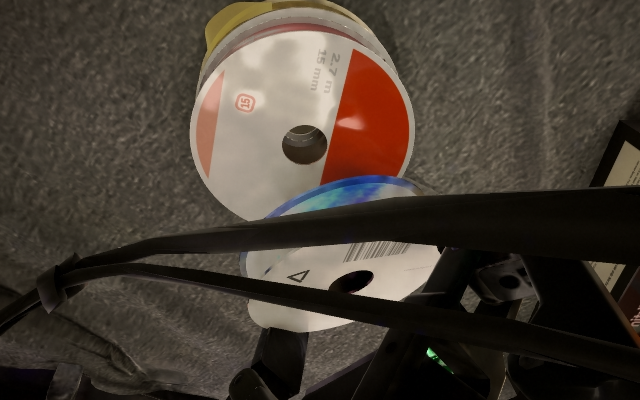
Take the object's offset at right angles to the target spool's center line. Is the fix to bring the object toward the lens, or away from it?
Toward the lens, 29.1 mm.

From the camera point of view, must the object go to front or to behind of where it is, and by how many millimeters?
To front, 29.1 mm

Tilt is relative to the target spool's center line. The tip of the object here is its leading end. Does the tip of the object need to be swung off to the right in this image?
Yes.

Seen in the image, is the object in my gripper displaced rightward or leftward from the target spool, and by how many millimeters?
Rightward, 6.6 mm

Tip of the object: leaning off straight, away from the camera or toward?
Toward

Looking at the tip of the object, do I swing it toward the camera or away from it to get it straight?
Away

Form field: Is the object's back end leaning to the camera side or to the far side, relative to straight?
The back end leans 19° to the far side.
